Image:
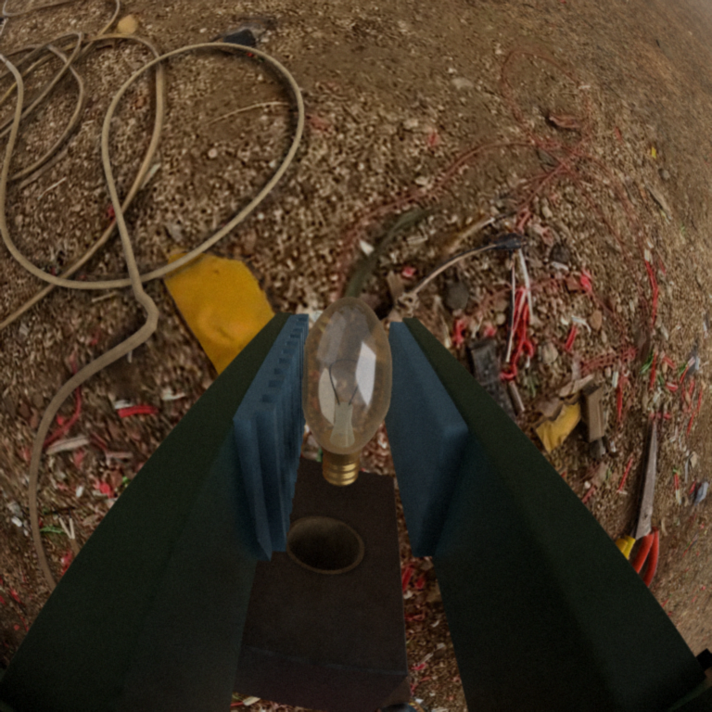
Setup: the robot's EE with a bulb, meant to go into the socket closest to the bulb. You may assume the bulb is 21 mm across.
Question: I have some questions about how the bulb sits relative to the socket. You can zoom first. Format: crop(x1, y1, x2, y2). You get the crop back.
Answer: crop(150, 290, 530, 670)
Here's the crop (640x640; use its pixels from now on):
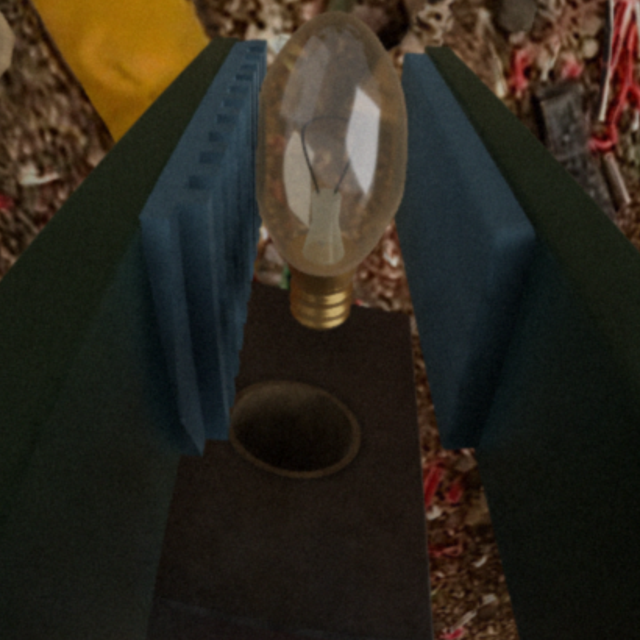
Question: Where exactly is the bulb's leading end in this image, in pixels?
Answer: (319, 322)
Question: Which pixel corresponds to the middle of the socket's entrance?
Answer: (293, 425)
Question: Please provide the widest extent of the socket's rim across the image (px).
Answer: 124 px
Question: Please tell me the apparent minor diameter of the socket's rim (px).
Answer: 84 px
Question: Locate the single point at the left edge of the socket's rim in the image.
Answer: (233, 409)
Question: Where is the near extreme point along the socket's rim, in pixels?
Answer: (281, 469)
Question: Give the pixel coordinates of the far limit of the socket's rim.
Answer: (303, 387)
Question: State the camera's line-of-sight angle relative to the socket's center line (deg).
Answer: 45°
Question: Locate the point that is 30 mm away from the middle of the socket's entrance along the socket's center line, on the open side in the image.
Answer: (328, 289)
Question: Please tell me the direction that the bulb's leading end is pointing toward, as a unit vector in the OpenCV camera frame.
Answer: [-0.07, 0.92, 0.37]
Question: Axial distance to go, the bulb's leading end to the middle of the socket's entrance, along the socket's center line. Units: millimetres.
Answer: 24.0 mm
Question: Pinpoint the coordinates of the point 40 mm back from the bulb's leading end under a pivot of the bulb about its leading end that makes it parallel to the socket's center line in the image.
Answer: (381, 71)
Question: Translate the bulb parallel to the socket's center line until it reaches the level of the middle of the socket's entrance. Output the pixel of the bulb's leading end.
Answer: (292, 426)
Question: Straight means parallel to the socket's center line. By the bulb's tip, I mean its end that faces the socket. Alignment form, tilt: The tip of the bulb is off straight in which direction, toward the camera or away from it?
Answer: The tip is off straight by 8° away from the camera.
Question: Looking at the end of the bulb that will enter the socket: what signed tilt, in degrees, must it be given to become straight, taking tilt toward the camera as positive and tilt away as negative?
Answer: 8°
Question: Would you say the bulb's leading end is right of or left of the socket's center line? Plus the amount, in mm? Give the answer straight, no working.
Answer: left, 0.1 mm
